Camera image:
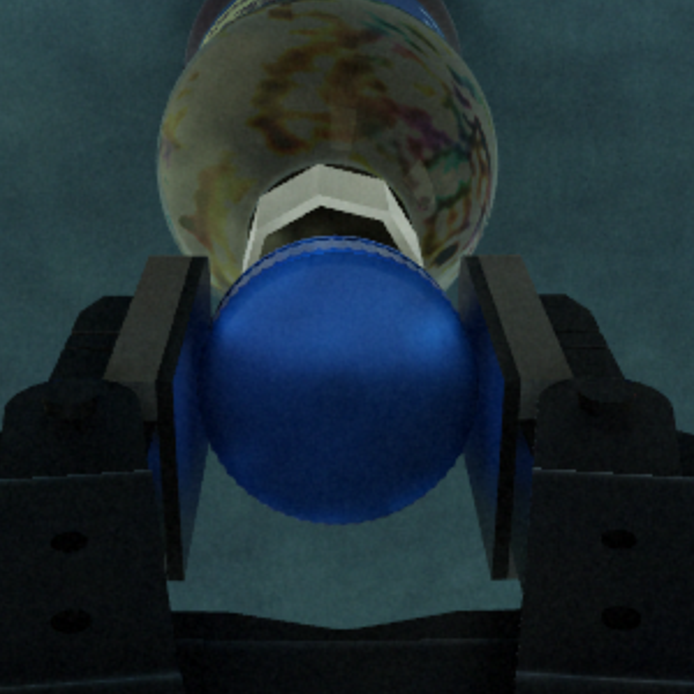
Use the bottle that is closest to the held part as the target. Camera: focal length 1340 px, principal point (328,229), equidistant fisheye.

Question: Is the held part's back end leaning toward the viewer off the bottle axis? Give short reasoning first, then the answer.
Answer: If it were straight, the held part would be seen about 25° from end-on
It's seen about 8° from end-on
Its back end leans 25 - 8 = 17° toward the viewer, so its leading end points away from the viewer
Final answer: Yes
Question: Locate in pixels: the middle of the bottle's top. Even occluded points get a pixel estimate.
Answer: (331,283)
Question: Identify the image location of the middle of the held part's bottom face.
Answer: (335,366)
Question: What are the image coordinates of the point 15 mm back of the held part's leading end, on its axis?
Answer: (338,386)
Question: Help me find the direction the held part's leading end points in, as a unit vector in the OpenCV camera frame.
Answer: [-0.02, -0.04, 1.00]
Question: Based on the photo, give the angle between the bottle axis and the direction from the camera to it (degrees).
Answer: 21 degrees
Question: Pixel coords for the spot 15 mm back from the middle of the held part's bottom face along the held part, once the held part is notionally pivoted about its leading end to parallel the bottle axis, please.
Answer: (337,425)
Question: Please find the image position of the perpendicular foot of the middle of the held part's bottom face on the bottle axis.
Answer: (334,367)
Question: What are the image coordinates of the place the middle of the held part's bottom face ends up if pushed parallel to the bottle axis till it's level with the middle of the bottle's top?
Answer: (331,282)
